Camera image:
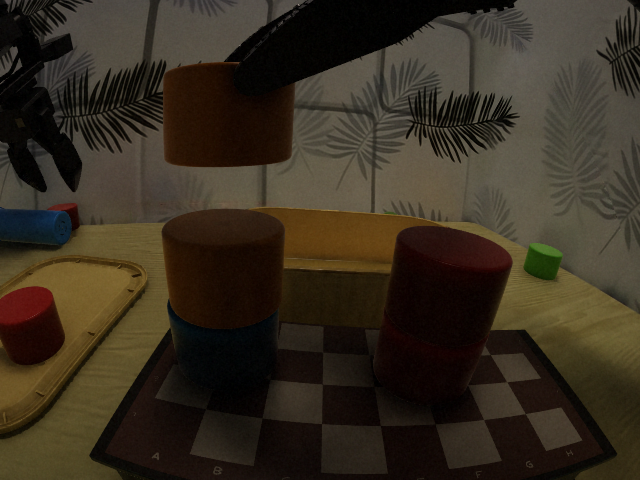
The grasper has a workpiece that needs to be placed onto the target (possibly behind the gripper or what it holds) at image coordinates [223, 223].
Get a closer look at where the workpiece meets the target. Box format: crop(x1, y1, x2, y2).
crop(120, 60, 360, 300)
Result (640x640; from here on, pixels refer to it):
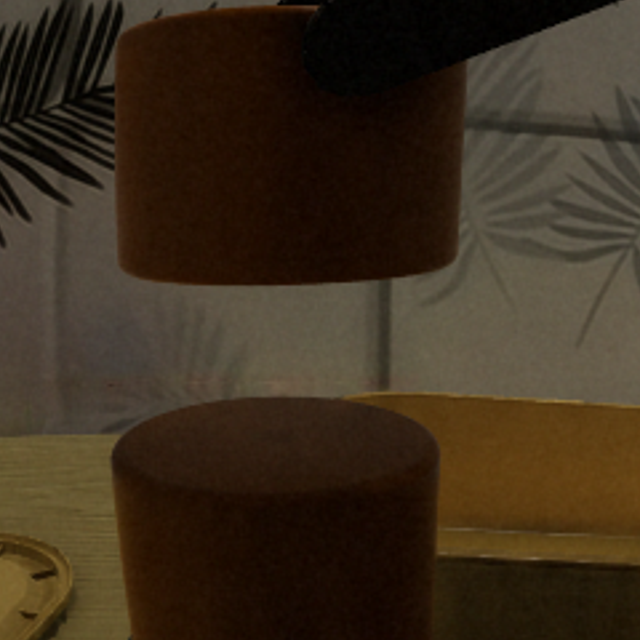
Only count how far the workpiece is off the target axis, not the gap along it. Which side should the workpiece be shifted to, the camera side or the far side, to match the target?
The camera side, 3.2 mm.
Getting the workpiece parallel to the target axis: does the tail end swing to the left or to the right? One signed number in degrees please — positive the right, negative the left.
1.4
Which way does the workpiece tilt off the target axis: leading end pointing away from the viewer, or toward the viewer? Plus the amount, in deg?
away, 0.6°
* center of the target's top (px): (275, 436)
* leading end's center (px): (287, 262)
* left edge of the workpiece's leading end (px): (121, 269)
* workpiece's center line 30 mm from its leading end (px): (291, 73)
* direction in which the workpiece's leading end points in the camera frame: [-0.06, 0.93, 0.36]
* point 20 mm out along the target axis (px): (274, 314)
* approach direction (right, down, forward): [-0.08, 0.94, 0.34]
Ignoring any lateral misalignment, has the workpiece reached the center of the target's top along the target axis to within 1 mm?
no
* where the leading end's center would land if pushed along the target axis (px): (286, 430)
